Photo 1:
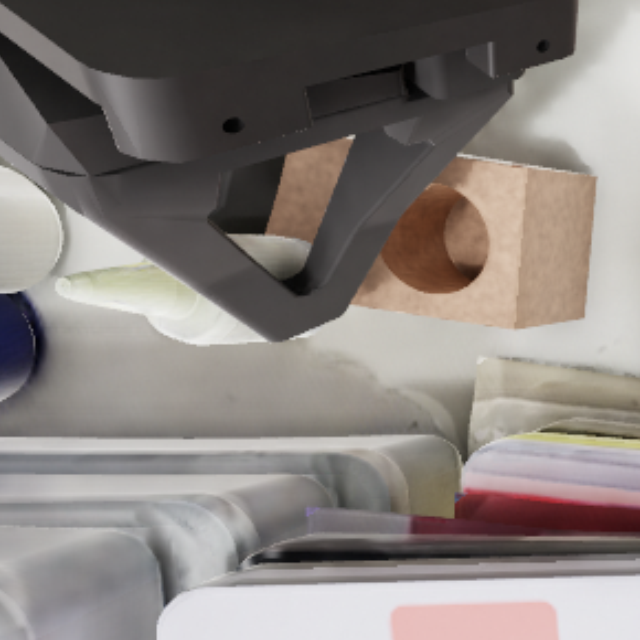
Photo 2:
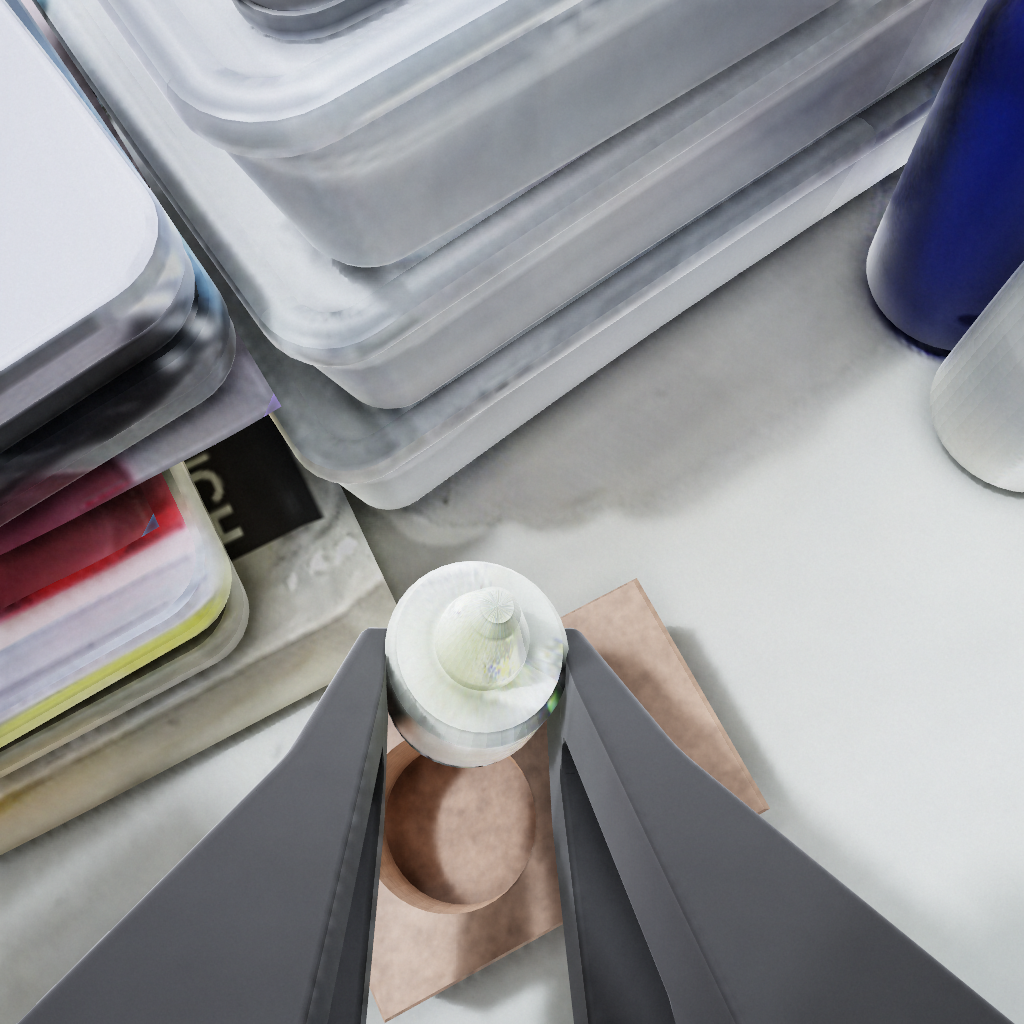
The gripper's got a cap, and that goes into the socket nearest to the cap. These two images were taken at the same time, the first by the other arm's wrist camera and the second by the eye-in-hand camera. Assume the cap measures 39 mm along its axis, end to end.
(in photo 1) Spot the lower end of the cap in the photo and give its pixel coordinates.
(294, 287)
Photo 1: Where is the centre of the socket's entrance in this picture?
(433, 238)
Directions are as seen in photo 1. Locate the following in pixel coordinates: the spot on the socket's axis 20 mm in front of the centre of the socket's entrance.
(369, 239)
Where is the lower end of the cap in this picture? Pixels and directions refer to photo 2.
(463, 685)
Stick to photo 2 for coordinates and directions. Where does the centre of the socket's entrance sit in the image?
(447, 819)
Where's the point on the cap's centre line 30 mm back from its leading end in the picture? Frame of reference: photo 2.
(482, 625)
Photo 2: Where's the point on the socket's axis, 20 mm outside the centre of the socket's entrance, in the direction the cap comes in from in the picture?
(431, 816)
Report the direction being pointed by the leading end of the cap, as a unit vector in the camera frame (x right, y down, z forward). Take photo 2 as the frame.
[-0.11, 0.38, 0.92]
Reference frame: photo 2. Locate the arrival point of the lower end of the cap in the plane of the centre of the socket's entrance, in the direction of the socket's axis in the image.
(478, 708)
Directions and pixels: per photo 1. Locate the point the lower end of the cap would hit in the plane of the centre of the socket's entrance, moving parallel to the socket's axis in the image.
(381, 282)
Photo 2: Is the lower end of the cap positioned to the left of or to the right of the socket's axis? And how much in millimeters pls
right, 4.7 mm
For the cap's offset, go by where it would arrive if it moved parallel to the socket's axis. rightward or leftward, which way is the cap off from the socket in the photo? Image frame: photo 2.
rightward
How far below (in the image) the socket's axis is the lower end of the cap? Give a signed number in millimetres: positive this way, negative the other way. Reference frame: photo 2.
-17.1
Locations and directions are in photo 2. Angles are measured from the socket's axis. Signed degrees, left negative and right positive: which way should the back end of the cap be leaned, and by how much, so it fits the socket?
-9°
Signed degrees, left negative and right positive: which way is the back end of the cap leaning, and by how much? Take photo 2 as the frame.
+9°
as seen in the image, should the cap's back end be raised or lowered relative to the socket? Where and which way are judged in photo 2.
it should be lowered.
